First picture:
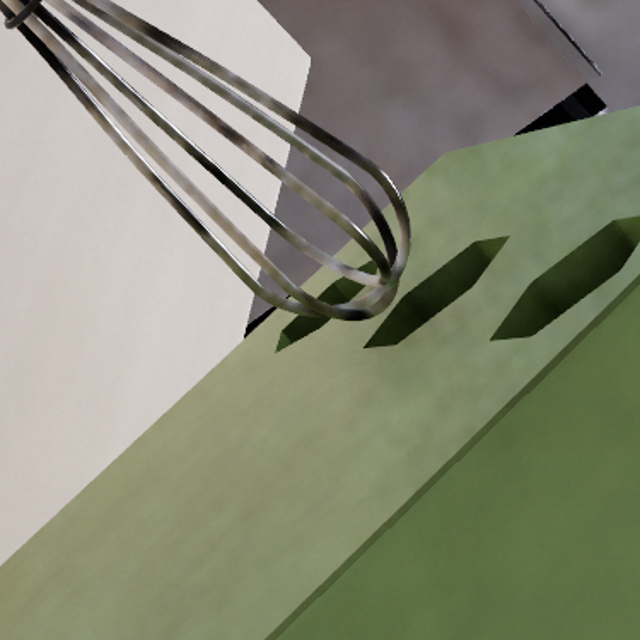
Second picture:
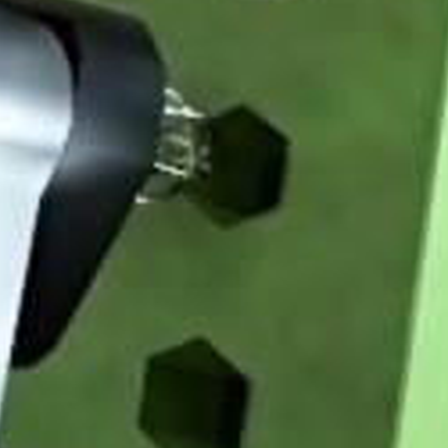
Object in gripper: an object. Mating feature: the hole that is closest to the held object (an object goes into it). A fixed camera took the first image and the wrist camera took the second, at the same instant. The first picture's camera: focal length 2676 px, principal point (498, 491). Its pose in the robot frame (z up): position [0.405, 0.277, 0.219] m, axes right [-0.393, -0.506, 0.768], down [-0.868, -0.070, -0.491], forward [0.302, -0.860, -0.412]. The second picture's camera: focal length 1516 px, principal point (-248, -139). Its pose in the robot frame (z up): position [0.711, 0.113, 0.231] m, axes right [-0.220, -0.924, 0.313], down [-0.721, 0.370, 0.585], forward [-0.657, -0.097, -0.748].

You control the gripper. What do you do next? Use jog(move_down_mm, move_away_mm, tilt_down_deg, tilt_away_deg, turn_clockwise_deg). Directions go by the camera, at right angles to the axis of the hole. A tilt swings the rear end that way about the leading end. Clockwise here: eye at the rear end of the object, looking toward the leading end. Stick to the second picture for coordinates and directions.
jog(-0.2, -3.5, -6, -10, 0)
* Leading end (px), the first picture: (395, 295)
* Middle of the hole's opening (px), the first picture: (436, 292)
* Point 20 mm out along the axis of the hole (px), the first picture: (314, 144)
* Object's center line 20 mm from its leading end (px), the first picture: (250, 174)
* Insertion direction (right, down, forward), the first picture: [0.62, 0.73, 0.28]
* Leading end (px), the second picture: (204, 155)
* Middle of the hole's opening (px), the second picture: (232, 166)
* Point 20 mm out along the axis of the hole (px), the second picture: (156, 133)
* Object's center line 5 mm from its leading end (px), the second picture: (179, 148)
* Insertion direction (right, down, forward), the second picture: [0.73, 0.35, 0.58]
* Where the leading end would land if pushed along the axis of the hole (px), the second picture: (213, 159)
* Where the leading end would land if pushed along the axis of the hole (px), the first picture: (410, 314)
